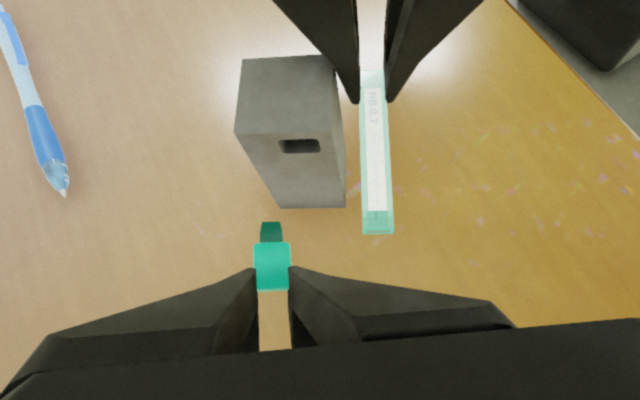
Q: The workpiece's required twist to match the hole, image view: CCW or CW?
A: CCW
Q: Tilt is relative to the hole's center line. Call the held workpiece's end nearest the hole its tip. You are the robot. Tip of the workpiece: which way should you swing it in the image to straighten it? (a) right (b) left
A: a
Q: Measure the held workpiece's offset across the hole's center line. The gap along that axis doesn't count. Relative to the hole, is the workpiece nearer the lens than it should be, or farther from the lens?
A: Nearer
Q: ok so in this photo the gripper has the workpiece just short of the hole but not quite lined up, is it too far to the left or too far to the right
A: too far to the left
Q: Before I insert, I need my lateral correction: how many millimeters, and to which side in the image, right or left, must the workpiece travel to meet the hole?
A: 7.3 mm, right
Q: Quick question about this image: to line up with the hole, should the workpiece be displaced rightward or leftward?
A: It should be displaced rightward.
